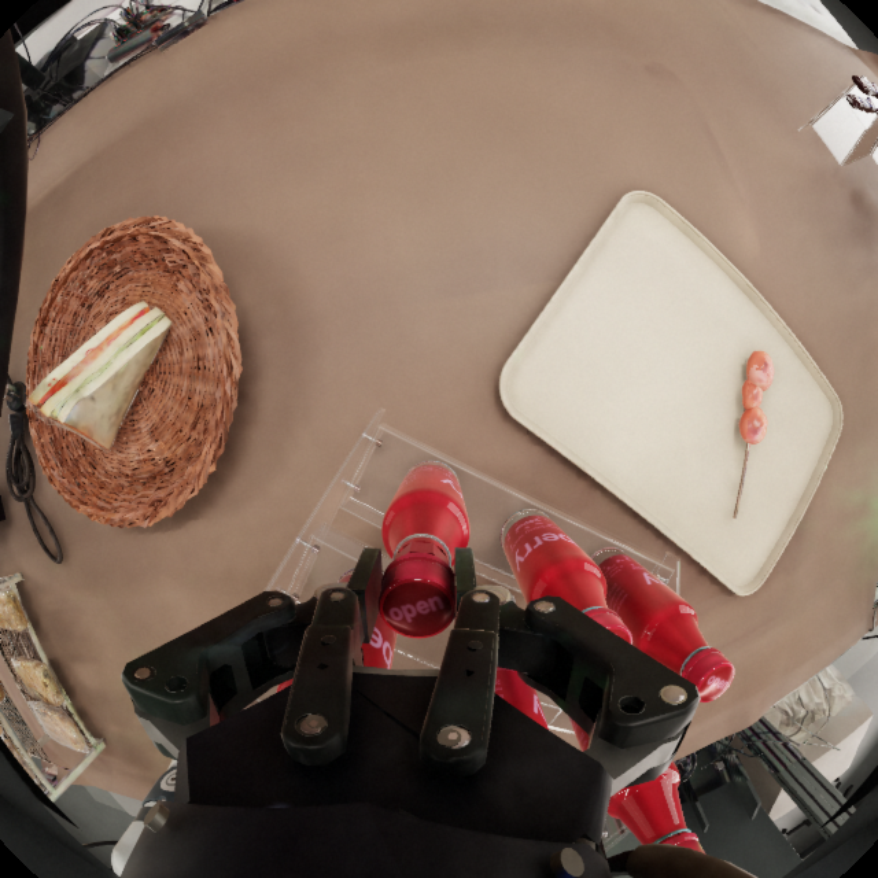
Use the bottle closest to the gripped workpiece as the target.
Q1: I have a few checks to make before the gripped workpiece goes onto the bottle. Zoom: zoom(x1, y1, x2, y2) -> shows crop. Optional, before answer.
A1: zoom(350, 530, 490, 670)
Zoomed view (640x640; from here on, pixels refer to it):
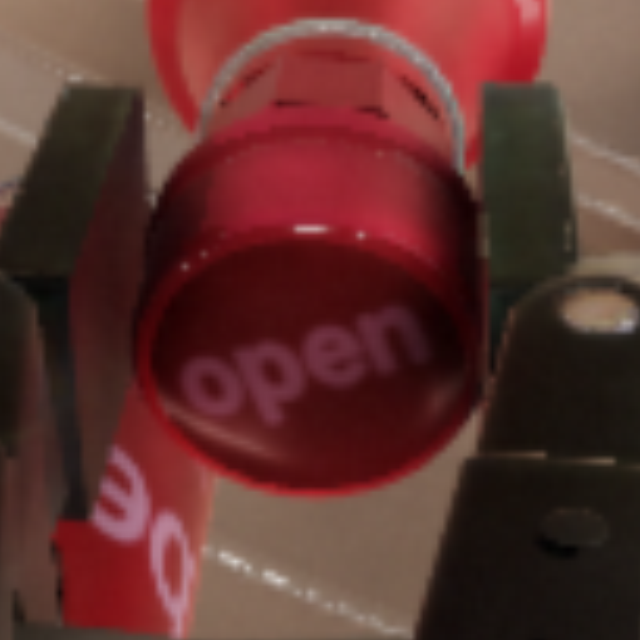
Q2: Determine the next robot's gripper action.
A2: Swing the gripped workpiece's rear end 7.3° to the near side, pivoting on its leading end. Then push it straight on.
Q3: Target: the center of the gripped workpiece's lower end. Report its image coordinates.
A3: (317, 254)
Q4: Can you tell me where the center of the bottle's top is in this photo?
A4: (320, 221)
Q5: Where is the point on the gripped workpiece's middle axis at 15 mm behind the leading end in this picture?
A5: (308, 352)
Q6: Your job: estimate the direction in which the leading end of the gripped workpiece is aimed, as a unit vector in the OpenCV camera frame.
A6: [0.00, -0.20, 0.98]
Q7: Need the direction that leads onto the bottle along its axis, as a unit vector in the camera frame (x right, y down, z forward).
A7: [0.01, -0.07, 1.00]
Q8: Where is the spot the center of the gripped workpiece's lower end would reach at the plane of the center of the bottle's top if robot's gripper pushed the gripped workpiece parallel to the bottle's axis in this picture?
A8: (320, 228)
